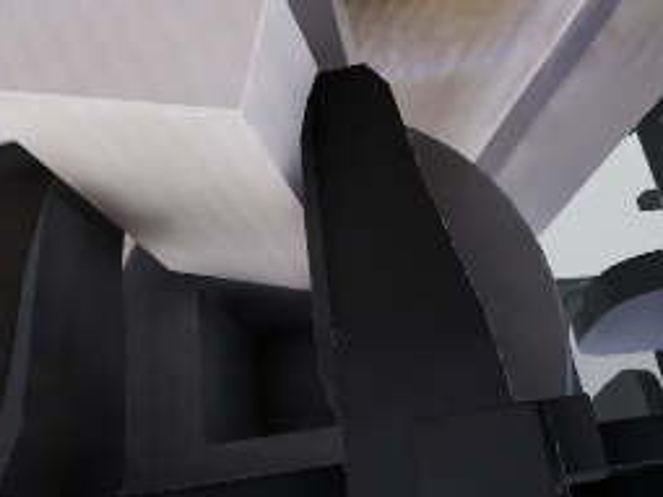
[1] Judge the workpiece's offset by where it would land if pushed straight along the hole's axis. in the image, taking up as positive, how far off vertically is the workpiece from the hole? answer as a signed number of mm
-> +14 mm
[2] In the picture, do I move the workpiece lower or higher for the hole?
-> Move it lower in the picture.
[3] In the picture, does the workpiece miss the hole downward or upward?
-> It misses upward in the picture.
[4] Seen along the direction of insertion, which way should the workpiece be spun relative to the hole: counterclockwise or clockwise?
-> It should be spun counterclockwise.
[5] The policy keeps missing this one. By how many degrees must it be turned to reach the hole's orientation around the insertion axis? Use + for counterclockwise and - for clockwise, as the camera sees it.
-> 16.7°
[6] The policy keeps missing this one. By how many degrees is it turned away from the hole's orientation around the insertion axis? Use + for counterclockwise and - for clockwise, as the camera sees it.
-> -16.7°
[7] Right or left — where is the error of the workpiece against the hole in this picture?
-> Left
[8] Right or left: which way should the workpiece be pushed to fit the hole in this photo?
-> It should be pushed to the right.
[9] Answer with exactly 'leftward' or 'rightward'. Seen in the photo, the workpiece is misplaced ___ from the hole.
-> leftward
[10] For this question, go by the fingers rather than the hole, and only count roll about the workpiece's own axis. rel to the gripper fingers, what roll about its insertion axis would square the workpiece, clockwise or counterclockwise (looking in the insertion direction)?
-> counterclockwise
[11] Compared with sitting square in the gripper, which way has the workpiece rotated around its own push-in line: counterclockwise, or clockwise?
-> It has rotated clockwise, by 16.7 degrees.
